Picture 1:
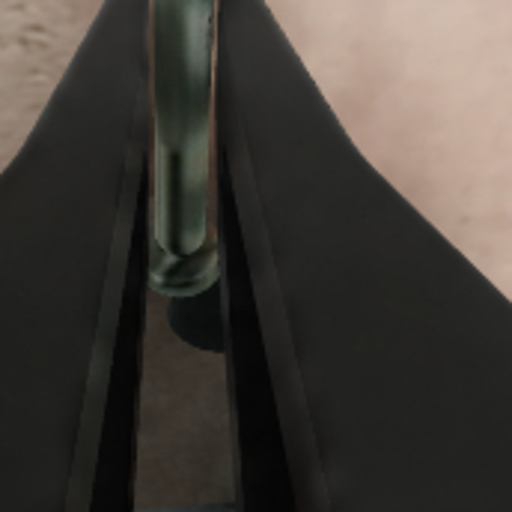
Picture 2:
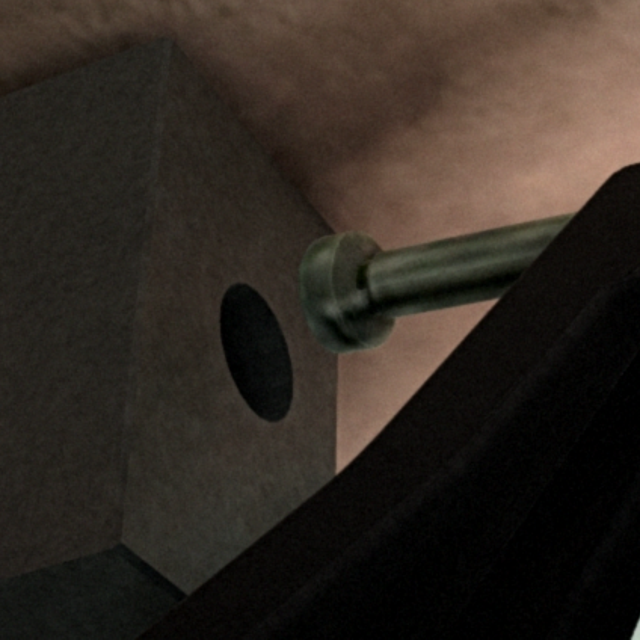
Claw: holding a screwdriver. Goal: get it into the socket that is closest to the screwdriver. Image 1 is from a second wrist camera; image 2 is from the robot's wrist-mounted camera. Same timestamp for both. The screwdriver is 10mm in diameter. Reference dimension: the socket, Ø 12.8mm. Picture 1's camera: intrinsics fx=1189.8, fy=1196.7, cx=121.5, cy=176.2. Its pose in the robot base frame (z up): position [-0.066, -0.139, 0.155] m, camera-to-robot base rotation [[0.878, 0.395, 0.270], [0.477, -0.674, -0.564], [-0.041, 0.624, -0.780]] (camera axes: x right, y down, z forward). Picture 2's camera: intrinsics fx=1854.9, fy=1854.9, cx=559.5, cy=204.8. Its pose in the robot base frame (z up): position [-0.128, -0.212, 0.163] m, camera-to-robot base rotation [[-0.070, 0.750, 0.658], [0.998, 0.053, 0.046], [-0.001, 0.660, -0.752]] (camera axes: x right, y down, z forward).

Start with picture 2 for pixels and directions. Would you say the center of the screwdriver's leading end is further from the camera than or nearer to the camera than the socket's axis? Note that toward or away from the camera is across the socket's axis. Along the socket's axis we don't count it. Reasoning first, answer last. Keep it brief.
Picture 2: leading end at (325, 296), socket at (257, 352)
Picture 1: leading end at (179, 265), socket at (217, 314)
Let g be the gap along the axis, d the offset away from picture 2's camera, and s the offset downward in picture 2
s ≈ -2.8 mm
In picture 2 it looks 6.8 mm out along the axis: 0.9 g + 0.43 d = 6.8
In picture 1 it looks -5.1 mm across the axis (right is positive): 0.57 d + 0.82 s = -5.1
Solving: g = 9.9 mm, d = -4.9 mm
Answer: Nearer
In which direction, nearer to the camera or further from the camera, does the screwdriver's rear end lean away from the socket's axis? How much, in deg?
Nearer, 11°
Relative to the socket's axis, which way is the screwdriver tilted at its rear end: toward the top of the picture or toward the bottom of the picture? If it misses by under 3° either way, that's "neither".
Down
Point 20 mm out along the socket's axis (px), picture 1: (230, 192)
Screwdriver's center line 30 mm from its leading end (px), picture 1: (182, 92)
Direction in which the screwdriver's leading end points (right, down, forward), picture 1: [0.03, 0.64, 0.77]
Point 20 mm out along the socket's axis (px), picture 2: (461, 288)
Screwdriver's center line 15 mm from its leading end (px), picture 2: (478, 267)
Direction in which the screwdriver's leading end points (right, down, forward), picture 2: [-0.88, 0.18, 0.43]
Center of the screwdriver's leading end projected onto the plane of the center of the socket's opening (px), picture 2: (224, 329)
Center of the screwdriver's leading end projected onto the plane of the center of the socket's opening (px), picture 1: (175, 324)
